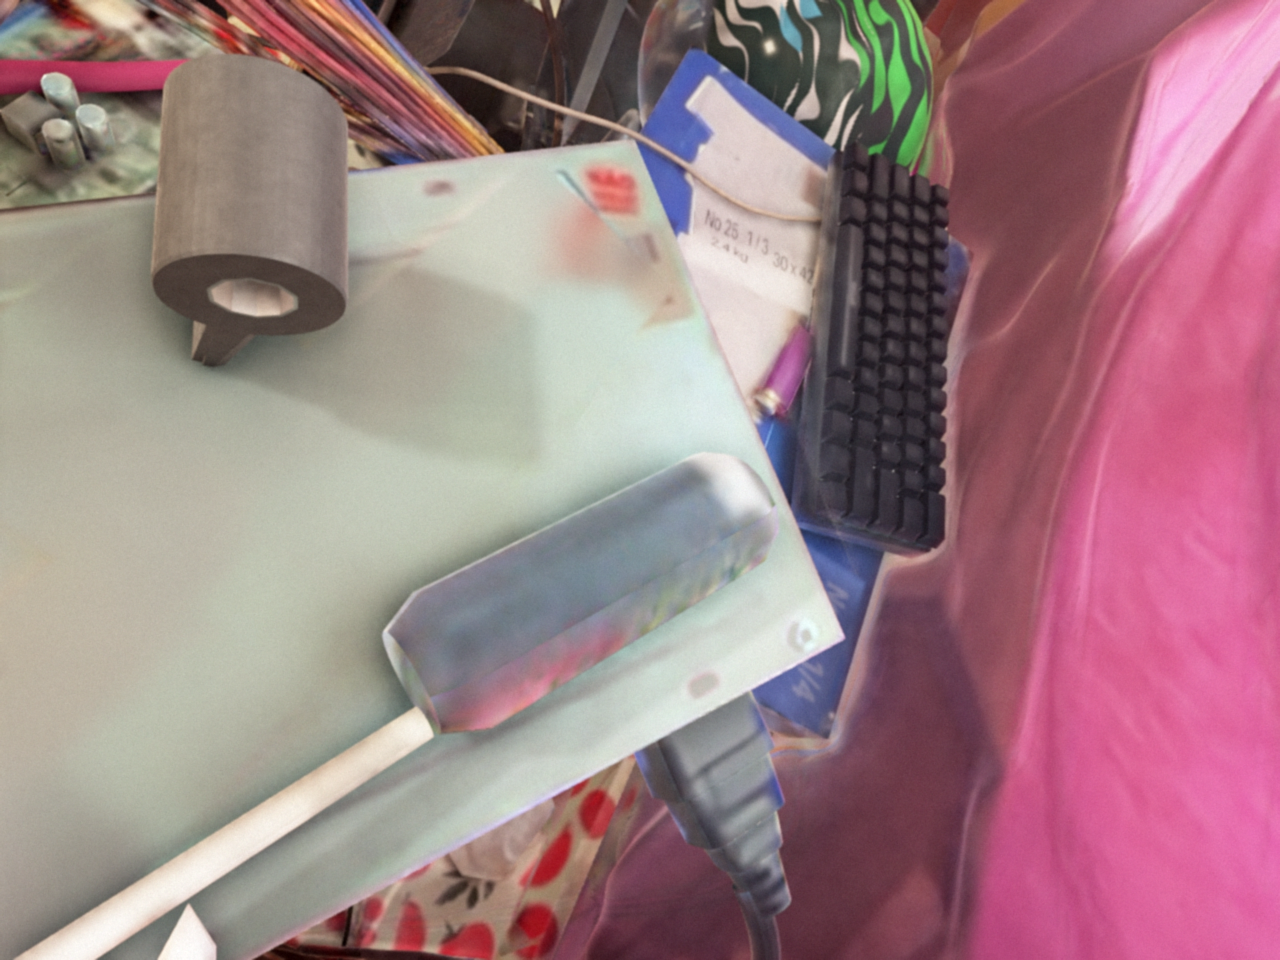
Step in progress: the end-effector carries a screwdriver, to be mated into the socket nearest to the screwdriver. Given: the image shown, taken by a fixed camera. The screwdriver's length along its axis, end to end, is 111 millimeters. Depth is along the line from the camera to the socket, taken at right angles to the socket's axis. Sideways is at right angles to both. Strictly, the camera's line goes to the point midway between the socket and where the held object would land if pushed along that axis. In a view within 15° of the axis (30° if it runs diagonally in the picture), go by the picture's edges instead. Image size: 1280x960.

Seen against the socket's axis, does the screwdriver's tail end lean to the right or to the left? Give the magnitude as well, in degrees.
Right, 1°
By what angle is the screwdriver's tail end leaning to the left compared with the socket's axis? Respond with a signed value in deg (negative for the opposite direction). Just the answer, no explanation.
-1
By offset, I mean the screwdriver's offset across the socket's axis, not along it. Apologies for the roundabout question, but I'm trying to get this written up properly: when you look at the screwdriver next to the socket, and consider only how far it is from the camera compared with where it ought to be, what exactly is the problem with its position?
It's too far from the camera
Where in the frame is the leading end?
(188, 903)
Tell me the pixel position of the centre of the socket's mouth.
(253, 298)
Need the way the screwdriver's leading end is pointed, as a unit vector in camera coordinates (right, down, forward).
[-0.08, -0.98, 0.20]
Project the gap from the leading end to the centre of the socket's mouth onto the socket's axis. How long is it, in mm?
69.7 mm
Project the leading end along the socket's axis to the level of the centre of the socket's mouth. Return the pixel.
(215, 310)
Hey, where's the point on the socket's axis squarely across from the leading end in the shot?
(233, 904)
